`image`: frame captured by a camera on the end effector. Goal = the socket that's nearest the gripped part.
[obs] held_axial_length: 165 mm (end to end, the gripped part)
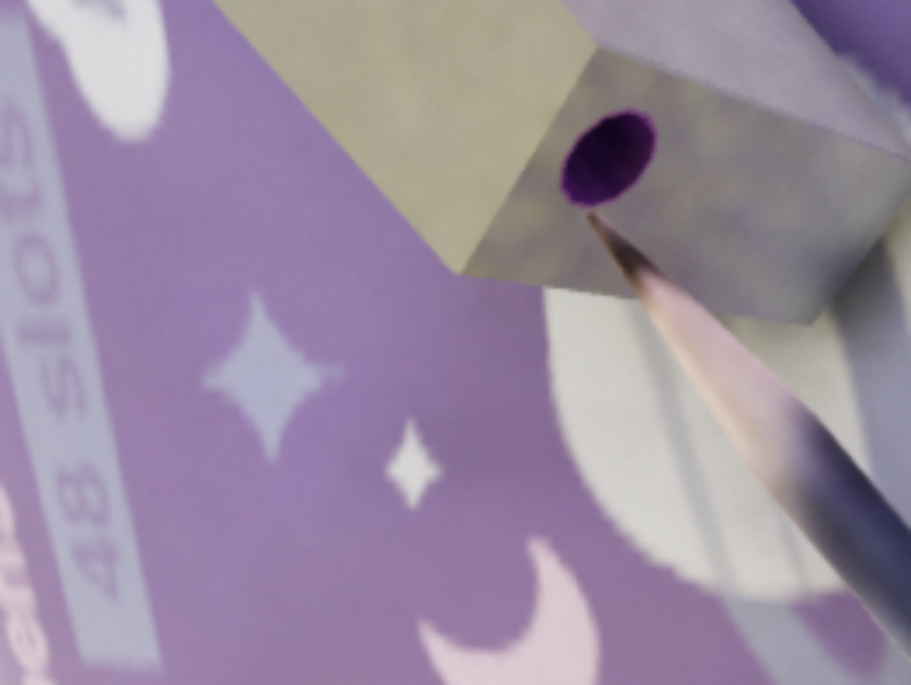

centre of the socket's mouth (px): [609, 159]
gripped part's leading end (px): [592, 215]
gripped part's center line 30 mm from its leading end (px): [852, 525]
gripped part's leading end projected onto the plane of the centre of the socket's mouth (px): [574, 195]
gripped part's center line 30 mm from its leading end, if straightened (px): [853, 516]
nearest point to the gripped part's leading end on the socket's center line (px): [626, 180]
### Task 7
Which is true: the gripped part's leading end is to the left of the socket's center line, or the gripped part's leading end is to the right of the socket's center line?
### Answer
left
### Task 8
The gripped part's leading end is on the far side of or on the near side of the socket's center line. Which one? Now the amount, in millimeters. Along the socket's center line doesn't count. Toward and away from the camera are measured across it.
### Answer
far side, 0.3 mm
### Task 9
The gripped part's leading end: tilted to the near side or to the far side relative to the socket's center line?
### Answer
near side
